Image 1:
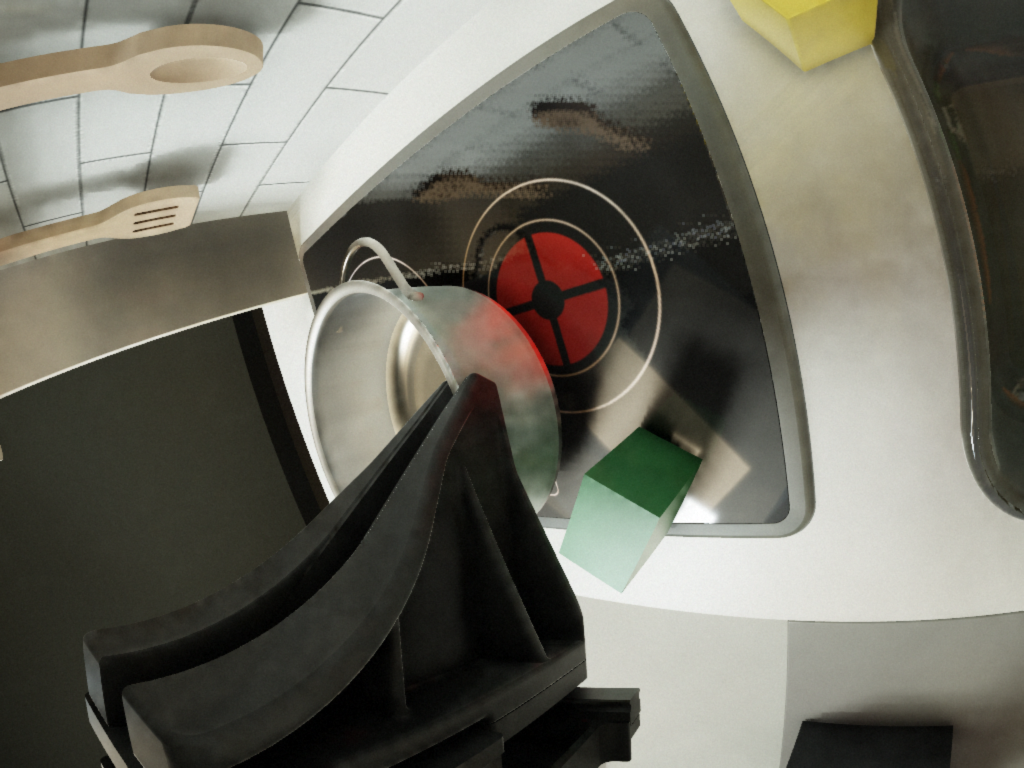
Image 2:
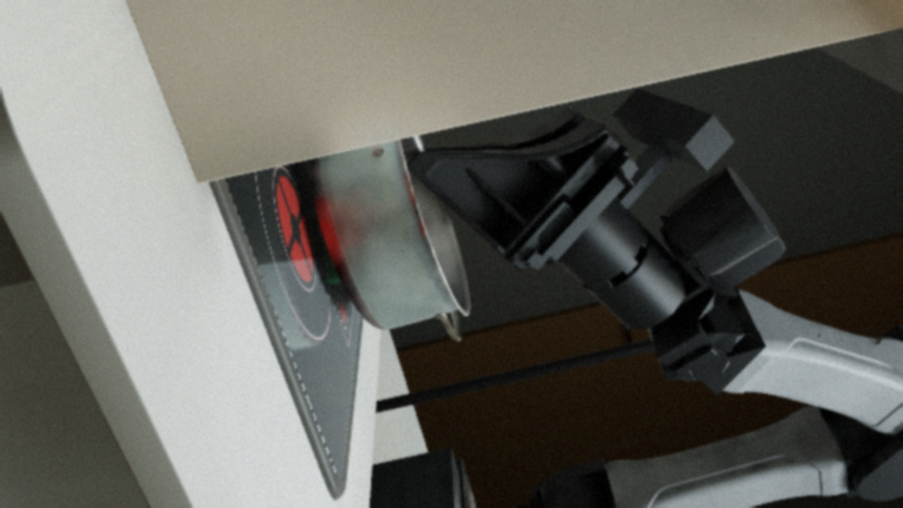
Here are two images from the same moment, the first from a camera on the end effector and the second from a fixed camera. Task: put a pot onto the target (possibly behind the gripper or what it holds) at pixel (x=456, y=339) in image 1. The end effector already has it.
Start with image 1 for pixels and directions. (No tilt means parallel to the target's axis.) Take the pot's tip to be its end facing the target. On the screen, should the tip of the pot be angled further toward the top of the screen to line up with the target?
Yes
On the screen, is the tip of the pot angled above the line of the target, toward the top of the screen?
No
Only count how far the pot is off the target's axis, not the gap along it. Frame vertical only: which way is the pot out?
Toward the bottom
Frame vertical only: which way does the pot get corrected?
Toward the top
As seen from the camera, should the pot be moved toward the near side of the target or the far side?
far
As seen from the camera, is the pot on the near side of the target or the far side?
near
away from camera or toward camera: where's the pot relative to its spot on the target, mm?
toward camera, 1.9 mm
